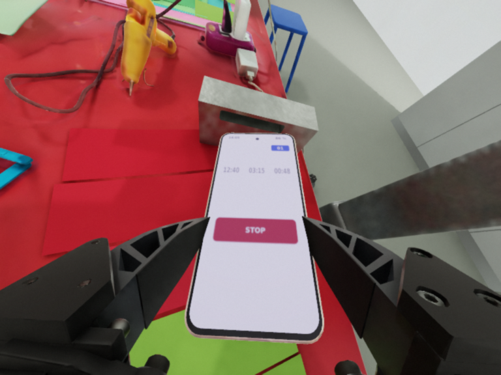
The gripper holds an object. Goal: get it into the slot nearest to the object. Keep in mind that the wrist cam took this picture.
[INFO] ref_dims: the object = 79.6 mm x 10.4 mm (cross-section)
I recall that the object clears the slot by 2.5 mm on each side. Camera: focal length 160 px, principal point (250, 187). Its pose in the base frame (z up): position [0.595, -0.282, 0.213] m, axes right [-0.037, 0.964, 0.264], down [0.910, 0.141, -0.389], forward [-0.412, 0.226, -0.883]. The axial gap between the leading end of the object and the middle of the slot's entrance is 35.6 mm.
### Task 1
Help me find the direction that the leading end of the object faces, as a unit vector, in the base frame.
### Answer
[-0.99, 0.04, -0.13]
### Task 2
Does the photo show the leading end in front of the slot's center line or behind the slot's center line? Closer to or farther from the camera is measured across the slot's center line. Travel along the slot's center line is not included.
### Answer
In front
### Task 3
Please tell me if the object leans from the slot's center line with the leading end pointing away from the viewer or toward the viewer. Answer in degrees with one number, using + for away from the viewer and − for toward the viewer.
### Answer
+7.9
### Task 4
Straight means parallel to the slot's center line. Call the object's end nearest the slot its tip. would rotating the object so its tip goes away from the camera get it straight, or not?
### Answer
no
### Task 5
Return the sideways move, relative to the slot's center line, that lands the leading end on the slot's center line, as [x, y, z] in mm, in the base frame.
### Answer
[0.0, -1.9, -16.2]
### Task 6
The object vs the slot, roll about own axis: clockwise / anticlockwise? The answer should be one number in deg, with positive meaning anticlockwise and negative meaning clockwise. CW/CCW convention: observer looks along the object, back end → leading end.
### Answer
+16.1
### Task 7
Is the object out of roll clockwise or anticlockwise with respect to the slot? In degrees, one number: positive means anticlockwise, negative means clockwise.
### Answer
+16.1
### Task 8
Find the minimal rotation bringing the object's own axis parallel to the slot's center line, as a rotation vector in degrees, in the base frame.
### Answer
[0, 8, 2]
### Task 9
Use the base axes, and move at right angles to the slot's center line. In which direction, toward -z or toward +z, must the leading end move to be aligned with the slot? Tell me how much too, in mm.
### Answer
-z, 16 mm
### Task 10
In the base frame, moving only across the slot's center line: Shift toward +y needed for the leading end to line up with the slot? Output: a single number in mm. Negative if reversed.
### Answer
-2
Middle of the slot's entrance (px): (252, 122)
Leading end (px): (257, 136)
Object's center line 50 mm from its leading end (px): (256, 171)
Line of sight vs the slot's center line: 43.6°
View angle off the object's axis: 39.8°
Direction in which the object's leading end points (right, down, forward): [0.04, -0.84, 0.53]
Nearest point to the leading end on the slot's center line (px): (251, 144)
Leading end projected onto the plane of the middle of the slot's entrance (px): (258, 113)
